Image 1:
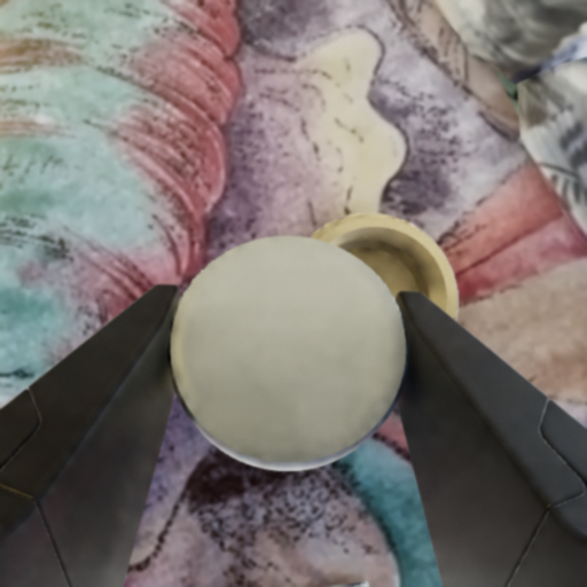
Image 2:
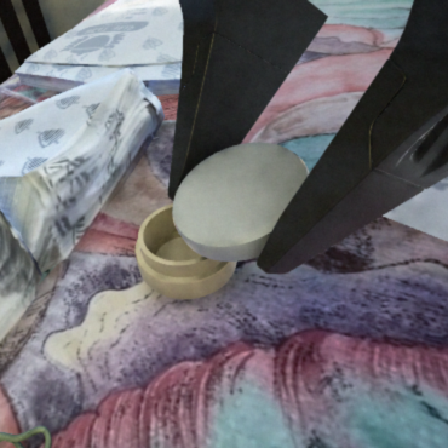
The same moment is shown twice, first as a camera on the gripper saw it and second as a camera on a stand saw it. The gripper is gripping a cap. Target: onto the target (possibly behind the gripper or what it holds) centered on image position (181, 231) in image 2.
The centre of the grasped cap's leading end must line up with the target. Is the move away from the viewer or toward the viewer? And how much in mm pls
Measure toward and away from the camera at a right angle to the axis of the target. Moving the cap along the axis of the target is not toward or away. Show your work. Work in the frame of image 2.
Leading end at [240, 207], target at [181, 231]
Gap along the axis ≈ 16.2 mm
Pushed straight on, it lands at [239, 242]
Its miss has a component of 15.5 px toward the viewer
Scale that way ≈ 1.99 px/mm
Offset = 15.5 / 1.99 = 7.8 mm
So: away, 7.8 mm
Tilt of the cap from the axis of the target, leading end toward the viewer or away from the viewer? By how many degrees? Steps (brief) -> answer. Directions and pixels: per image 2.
If it were straight, the cap would be seen about 48° from end-on
It's seen about 39° from end-on
Its rear end leans 48 - 39 = 9° toward the viewer, so its leading end points away from the viewer
So: away, 9 degrees
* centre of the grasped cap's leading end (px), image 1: [287, 353]
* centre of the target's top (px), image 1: [375, 297]
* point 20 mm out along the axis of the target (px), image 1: [392, 289]
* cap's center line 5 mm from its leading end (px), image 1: [288, 345]
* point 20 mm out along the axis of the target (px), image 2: [176, 190]
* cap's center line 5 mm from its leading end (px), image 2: [235, 198]
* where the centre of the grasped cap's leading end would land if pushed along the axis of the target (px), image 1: [288, 350]
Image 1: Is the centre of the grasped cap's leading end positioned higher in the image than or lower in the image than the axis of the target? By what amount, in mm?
lower, 10.9 mm
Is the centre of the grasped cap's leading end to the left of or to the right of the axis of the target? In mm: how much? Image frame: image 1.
left, 17.8 mm
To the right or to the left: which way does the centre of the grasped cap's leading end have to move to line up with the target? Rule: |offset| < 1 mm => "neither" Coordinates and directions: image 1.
right
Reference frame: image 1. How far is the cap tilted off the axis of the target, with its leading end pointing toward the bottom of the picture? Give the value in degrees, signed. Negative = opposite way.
18
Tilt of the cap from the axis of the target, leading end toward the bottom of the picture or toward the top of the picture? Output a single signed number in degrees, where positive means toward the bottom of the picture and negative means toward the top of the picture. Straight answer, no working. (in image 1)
18
